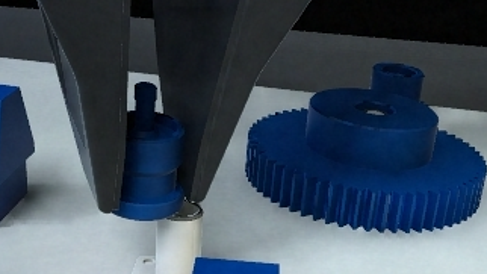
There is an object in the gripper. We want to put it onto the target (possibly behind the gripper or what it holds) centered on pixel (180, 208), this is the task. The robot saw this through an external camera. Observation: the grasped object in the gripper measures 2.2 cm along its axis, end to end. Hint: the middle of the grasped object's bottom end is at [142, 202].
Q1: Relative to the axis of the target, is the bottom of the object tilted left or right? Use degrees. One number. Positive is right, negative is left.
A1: -1

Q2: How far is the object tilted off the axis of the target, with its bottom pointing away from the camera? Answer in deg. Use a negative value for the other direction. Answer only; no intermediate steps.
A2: 4

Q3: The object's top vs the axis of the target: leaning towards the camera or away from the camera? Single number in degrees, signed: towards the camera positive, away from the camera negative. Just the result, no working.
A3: 4

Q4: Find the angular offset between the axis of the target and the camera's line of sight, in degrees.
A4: 65

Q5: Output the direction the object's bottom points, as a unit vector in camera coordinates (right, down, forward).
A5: [-0.16, 0.84, 0.52]

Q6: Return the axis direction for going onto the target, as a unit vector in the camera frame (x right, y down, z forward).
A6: [-0.14, 0.87, 0.47]

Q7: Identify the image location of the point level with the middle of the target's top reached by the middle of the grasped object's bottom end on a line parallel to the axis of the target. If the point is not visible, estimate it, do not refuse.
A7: [142, 207]
